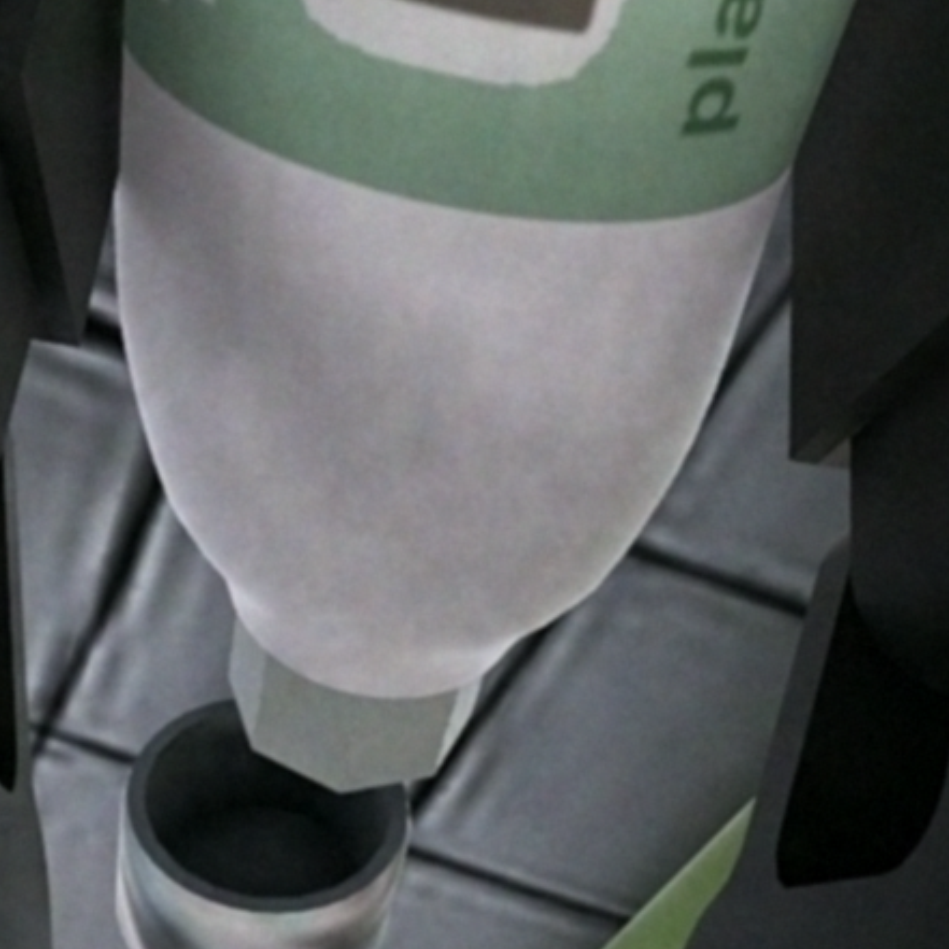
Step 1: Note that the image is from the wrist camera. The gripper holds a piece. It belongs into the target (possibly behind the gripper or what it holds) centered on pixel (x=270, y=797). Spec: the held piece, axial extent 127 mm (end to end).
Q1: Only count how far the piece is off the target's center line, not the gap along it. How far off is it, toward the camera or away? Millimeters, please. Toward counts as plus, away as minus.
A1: -0.9 mm
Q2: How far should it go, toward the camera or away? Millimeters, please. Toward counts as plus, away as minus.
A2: +0.9 mm
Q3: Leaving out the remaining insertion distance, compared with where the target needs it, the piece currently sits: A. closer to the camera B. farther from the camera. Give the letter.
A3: B
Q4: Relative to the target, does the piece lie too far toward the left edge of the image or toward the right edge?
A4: It lies too far toward the right edge.
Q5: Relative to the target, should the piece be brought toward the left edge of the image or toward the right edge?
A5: It should be brought toward the left edge.
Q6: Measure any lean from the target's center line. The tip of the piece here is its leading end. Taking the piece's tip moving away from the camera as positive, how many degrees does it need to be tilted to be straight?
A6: -3.8°
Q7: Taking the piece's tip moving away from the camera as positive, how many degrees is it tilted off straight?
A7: 3.8°
